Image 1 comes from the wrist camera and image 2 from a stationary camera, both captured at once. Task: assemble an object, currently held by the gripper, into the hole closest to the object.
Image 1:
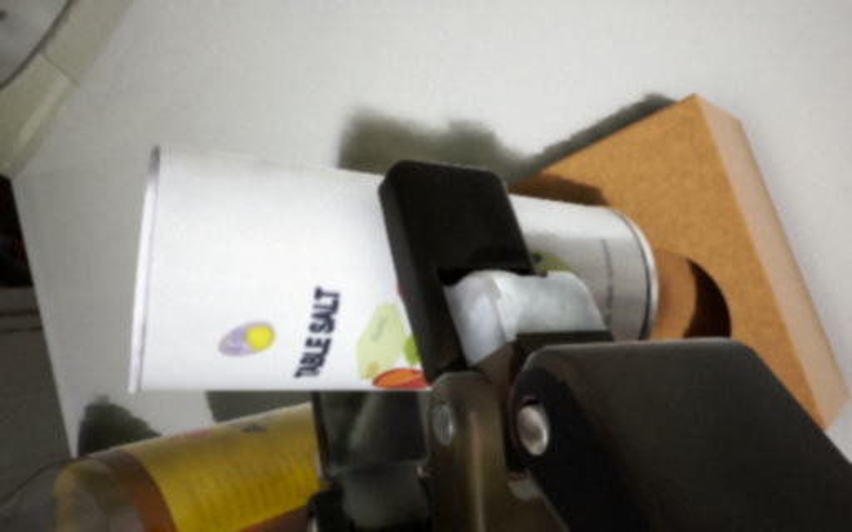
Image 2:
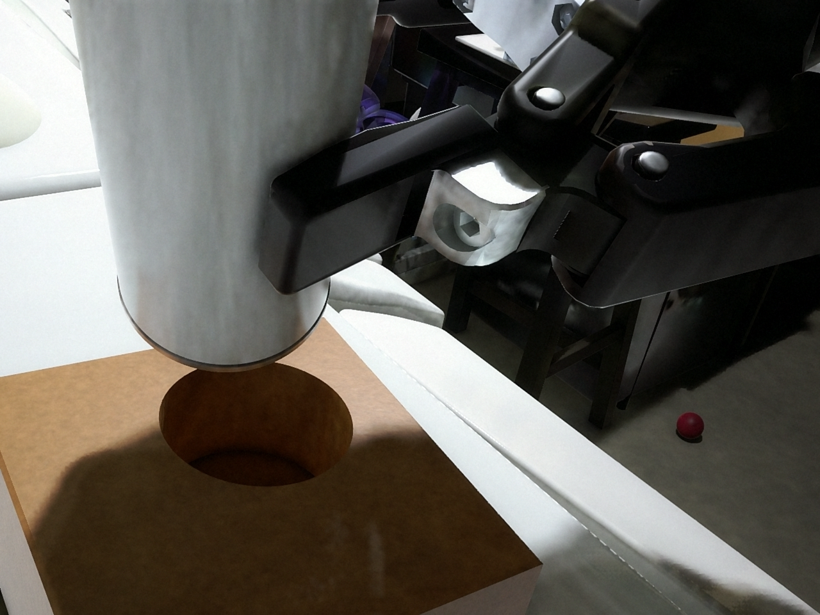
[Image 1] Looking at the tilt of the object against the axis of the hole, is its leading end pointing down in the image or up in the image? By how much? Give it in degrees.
Down, 11°

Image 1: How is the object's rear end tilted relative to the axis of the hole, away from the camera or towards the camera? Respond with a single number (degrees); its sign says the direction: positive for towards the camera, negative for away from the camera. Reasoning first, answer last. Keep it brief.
Leading end at (589, 298)
50 mm back along its center line: (379, 280)
If it were straight, that would be at (455, 314)
The difference has a component of 88.7 px away from the camera
At about 4.35 px/mm, that's 88.7 / 4.35 = 20.4 mm
Its rear end leans asin(20.4 / 50) = 24° that way, so its leading end points towards the camera
=> -24

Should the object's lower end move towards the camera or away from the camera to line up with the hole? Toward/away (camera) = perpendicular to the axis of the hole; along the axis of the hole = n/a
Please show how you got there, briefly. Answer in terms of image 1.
Image 1: leading end at (589, 298), hole at (644, 326)
Image 2: leading end at (225, 278), hole at (257, 417)
Let g be the gap along the axis, d the offset away from image 1's camera, and s the offset downward in image 1
s ≈ -9.0 mm
In image 1 it looks 9.6 mm out along the axis: 0.36 g + 0.93 d + 0.06 s = 9.6
In image 2 it looks 26.3 mm out along the axis: 0.77 g - 0.59 d + 0.24 s = 26.3
Solving: g = 34.9 mm, d = -2.6 mm
=> Away

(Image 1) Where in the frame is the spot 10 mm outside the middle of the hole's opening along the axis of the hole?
(629, 329)

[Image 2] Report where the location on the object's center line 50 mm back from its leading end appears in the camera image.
(222, 100)

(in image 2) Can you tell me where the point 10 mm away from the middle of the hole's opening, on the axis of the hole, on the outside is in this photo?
(262, 381)

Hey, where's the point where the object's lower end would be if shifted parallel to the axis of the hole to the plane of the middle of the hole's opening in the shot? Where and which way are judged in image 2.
(214, 416)

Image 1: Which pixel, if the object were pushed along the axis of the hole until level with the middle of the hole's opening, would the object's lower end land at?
(646, 291)
